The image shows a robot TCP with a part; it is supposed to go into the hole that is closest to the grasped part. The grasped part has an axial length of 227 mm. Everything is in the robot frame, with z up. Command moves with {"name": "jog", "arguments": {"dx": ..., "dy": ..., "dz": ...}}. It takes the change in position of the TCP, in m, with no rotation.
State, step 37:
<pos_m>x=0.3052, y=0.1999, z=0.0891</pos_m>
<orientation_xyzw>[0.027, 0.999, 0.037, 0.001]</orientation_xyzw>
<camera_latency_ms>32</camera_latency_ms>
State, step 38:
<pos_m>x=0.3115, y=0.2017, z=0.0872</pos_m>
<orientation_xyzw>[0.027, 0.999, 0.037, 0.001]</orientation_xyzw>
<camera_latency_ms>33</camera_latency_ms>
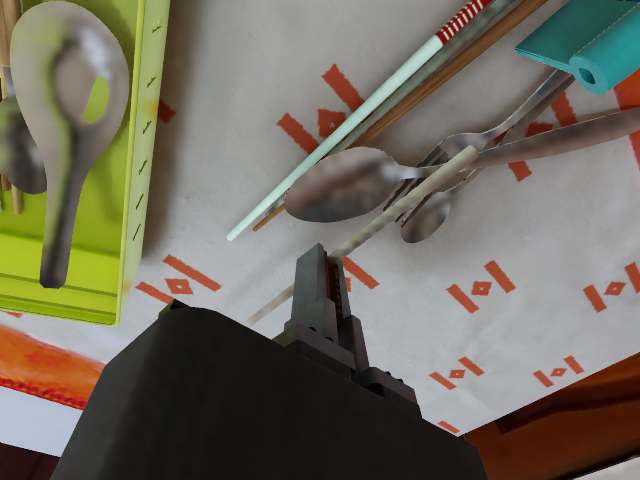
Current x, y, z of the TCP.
x=0.3115, y=0.2017, z=0.0872
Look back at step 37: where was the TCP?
x=0.3052, y=0.1999, z=0.0891
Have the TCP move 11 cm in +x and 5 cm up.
{"name": "jog", "arguments": {"dx": 0.1100, "dy": 0.0000, "dz": 0.0500}}
